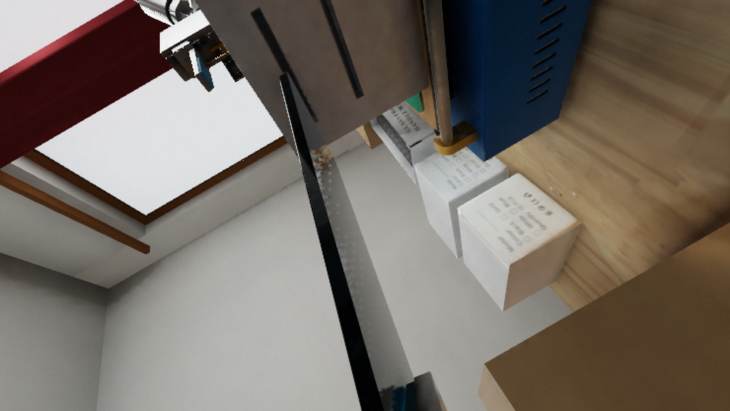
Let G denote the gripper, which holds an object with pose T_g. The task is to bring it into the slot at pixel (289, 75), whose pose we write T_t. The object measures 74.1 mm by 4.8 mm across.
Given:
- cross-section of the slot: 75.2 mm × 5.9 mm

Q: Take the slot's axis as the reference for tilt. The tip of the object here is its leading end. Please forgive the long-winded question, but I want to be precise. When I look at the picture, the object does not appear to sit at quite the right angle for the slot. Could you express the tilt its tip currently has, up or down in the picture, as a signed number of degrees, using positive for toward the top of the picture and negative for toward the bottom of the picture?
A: +5°
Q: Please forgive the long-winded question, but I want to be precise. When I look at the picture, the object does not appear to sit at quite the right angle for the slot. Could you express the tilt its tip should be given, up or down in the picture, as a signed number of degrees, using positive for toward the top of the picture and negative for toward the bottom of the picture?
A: -5°
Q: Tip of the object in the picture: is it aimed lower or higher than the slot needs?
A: higher
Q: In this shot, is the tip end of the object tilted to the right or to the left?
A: It's tilted to the right.
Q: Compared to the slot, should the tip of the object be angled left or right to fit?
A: Left.
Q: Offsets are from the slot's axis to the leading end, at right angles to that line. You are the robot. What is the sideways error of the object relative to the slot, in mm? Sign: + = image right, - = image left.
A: +3.7 mm
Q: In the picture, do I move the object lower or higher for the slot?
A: Move it higher in the picture.
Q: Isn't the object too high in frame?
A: No
